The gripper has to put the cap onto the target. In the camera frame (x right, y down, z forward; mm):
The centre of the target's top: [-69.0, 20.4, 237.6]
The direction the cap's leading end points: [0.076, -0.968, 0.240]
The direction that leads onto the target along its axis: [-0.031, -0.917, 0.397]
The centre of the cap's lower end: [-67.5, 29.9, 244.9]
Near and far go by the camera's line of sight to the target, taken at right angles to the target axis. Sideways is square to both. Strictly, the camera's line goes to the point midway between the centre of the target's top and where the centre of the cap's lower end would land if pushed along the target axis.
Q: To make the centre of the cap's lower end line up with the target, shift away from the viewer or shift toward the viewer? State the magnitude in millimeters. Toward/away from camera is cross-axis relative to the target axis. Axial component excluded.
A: Toward, 9.7 mm
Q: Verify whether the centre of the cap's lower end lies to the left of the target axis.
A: No
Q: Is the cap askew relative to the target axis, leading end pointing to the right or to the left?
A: Right
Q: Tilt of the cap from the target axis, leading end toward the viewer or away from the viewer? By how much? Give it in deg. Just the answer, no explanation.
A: Toward, 11°
